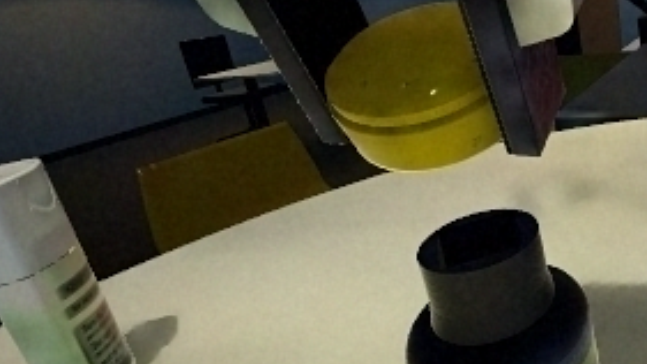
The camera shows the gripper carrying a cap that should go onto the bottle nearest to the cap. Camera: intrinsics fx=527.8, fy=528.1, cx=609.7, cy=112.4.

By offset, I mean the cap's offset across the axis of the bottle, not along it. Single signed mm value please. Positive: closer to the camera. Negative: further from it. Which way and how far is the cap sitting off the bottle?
10

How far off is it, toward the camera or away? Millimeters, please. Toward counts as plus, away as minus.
+10 mm

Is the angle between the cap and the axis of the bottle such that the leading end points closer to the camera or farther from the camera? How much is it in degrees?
24.4° farther

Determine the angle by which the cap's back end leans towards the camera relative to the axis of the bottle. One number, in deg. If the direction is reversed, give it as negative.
24.4

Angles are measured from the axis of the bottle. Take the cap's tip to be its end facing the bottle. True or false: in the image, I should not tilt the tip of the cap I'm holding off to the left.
False

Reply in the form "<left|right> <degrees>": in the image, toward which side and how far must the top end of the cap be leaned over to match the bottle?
right 7.9

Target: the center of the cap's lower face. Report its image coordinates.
x=444, y=103

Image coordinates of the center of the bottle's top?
x=479, y=237

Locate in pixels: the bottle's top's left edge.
x=415, y=255

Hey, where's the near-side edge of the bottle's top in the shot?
x=486, y=268

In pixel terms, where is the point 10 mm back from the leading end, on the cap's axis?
x=428, y=68

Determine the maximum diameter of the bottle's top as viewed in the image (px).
127

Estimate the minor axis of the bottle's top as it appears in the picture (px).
56

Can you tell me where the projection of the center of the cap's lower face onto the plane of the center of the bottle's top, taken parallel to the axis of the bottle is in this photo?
x=480, y=256
